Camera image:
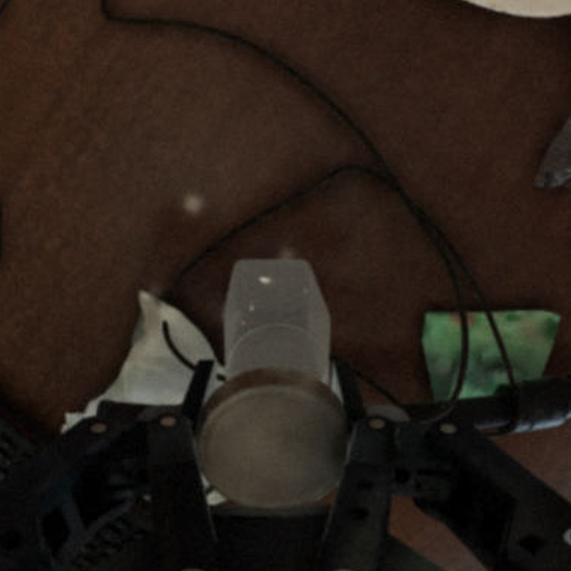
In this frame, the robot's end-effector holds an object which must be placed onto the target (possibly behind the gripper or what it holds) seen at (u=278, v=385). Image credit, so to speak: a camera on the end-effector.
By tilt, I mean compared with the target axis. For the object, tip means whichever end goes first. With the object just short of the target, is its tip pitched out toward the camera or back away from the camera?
Back away from the camera

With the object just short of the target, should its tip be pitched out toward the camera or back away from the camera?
Out toward the camera

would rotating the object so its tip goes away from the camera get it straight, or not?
no

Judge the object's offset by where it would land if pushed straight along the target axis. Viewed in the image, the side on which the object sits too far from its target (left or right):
Left

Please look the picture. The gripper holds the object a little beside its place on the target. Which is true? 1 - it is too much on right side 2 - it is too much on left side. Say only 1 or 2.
2
